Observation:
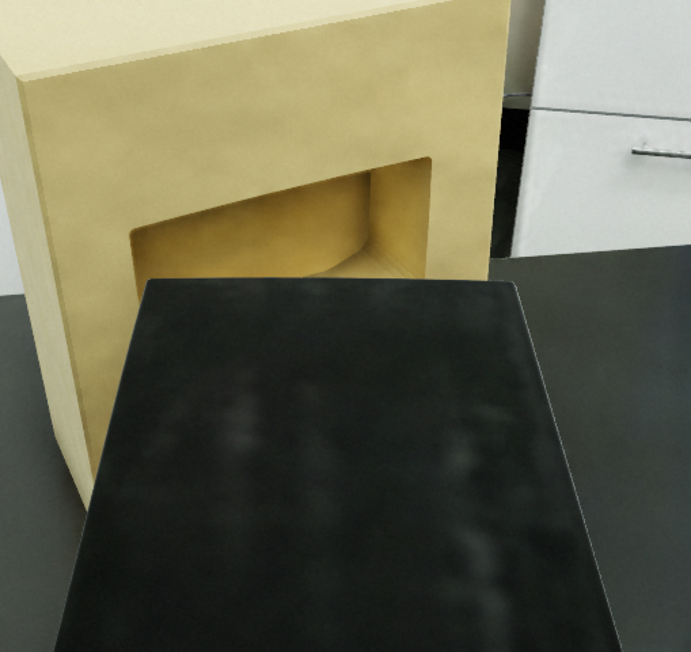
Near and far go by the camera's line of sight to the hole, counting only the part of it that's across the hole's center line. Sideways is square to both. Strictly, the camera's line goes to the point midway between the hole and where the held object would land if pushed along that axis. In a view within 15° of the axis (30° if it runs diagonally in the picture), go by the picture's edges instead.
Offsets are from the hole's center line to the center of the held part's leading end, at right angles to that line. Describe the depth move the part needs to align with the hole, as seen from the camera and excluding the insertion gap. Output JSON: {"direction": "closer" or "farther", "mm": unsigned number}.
{"direction": "farther", "mm": 4.8}
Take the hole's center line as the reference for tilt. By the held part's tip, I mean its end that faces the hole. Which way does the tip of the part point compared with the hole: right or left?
Right
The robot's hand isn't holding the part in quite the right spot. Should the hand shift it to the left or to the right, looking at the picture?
It should shift it to the right.
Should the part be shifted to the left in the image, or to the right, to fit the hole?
It should be shifted to the right.
